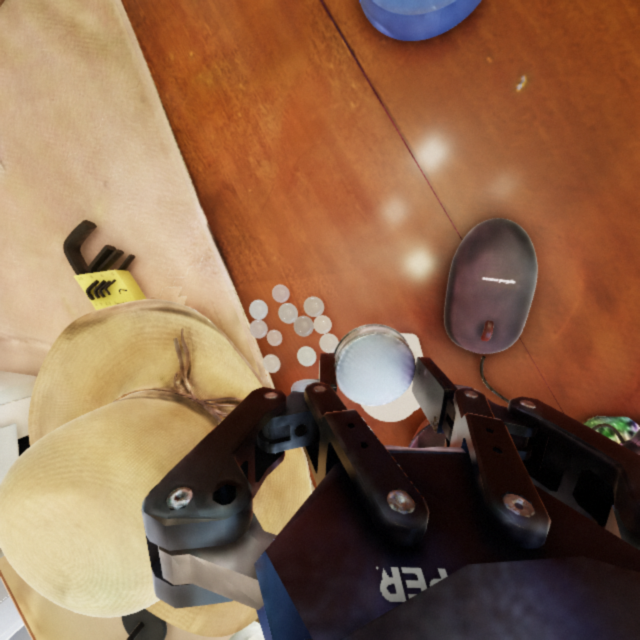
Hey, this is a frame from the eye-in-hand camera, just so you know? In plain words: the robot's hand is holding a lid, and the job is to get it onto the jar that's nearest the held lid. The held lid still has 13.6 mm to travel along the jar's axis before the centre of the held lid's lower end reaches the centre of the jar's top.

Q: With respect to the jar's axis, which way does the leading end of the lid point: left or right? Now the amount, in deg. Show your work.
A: Leading end at (371, 361)
10 mm back along its center line: (374, 369)
If it were straight, that would be at (369, 366)
The difference has a component of 5.9 px right
At about 1.96 px/mm, that's 5.9 / 1.96 = 3.0 mm
Its back end leans asin(3.0 / 10) = 17° that way, so its leading end points left
Answer: 17° left
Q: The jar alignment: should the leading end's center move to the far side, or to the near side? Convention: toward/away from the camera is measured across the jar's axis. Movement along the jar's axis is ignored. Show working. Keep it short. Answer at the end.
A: Leading end at (371, 361), jar at (387, 391)
Gap along the axis ≈ 13.6 mm
Pushed straight on, it lands at (373, 356)
Its miss has a component of 30.2 px to the near side
Scale that way ≈ 1.62 px/mm
Offset = 30.2 / 1.62 = 18.6 mm
Answer: Far side
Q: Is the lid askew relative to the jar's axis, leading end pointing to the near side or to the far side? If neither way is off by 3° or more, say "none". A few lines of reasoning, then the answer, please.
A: Leading end at (371, 361)
10 mm back along its center line: (374, 369)
If it were straight, that would be at (369, 366)
The difference has a component of 2.5 px to the far side
At about 1.86 px/mm, that's 2.5 / 1.86 = 1.3 mm
Its back end leans asin(1.3 / 10) = 7° that way, so its leading end points to the near side
Answer: Near side
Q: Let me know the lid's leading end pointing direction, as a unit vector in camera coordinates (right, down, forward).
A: [-0.02, -0.31, 0.95]
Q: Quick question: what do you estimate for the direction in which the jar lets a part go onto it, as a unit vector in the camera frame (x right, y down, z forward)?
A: [0.26, -0.11, 0.96]
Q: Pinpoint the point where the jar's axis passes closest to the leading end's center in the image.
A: (386, 399)
